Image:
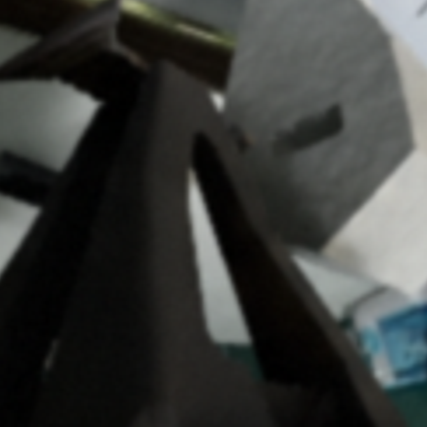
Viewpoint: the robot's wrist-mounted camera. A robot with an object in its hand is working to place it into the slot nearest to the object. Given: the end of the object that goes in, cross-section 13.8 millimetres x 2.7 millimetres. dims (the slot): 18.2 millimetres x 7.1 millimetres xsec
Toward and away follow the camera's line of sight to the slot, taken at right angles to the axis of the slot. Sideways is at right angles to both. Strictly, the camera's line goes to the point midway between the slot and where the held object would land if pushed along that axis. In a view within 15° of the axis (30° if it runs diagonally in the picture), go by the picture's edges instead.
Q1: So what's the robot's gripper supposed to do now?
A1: Shift the object 12.2 mm up in the image and 11.8 mm towards the camera. Then guide it straight in.
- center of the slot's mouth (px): [306, 132]
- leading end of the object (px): [235, 153]
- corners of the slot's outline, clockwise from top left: [270, 133], [339, 102], [344, 131], [273, 161]
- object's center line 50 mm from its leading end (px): [69, 51]
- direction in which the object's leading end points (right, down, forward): [0.67, 0.43, 0.61]
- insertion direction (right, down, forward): [0.69, 0.42, 0.59]
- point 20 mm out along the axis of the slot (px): [251, 94]
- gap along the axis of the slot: 3.2 mm
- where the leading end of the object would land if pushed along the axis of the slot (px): [243, 158]
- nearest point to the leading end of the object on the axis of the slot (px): [298, 127]
